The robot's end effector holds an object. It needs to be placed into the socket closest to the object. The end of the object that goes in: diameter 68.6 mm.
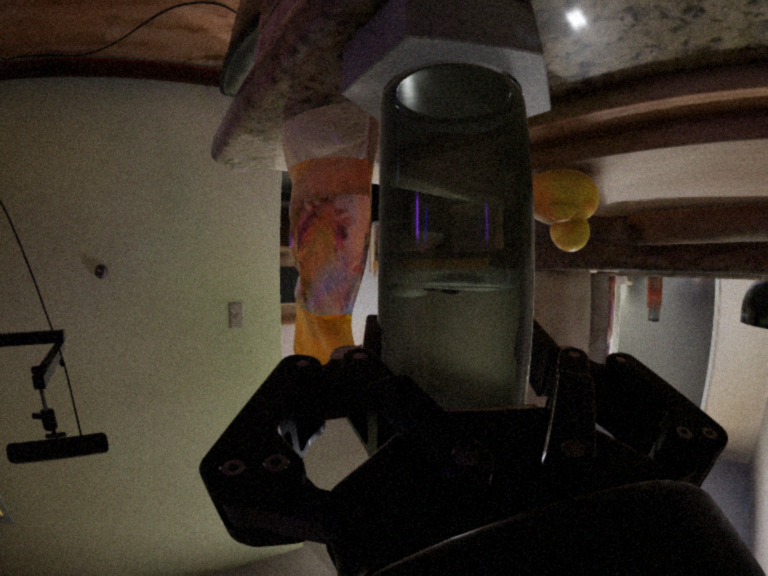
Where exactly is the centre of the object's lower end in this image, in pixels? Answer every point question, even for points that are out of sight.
[452, 94]
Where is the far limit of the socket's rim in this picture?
[454, 124]
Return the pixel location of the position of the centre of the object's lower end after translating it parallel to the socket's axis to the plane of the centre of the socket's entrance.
[451, 88]
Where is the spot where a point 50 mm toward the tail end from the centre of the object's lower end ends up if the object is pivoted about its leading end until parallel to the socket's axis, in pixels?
[457, 192]
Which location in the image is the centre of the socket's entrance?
[452, 97]
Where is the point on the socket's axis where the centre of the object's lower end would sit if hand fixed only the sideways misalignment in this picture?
[453, 103]
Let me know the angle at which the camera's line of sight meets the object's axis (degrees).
61°
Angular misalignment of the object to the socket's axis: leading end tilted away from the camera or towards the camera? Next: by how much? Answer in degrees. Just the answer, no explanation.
Away, 1°
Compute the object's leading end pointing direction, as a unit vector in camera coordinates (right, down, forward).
[0.01, -1.00, -0.04]
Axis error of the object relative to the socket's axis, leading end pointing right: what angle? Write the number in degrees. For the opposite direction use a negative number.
+1
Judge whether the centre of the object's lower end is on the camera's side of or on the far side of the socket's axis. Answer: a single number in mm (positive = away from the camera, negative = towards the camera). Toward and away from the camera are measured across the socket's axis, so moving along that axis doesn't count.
-10.1
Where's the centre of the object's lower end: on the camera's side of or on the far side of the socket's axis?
Camera's side
